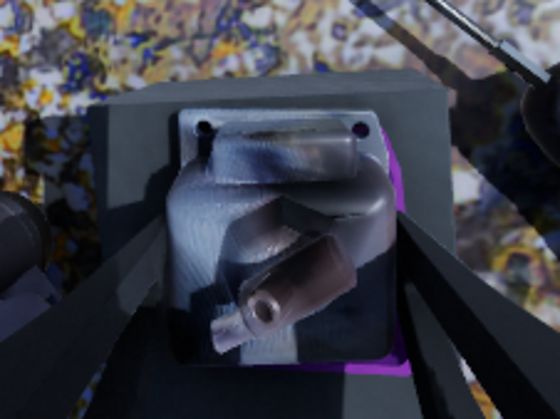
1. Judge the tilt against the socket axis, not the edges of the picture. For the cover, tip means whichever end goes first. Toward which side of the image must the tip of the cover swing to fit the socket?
Right
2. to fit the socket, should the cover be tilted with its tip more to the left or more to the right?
right
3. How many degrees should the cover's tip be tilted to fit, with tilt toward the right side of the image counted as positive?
8°
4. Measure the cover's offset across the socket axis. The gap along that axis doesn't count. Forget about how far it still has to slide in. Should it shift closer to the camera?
No
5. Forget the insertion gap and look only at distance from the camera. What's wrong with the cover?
Too close to the camera.
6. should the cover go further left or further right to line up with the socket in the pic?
further right
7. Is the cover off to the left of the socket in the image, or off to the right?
It's off to the left.
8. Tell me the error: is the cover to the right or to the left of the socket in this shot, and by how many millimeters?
To the left, 6.2 millimeters
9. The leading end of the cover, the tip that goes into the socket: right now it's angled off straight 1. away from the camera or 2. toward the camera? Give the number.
1
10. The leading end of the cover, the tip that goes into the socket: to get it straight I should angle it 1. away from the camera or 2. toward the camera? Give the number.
2
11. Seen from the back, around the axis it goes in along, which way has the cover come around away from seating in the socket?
Clockwise
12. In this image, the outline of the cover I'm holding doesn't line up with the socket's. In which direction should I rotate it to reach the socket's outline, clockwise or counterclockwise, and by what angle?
Counterclockwise, 5°.
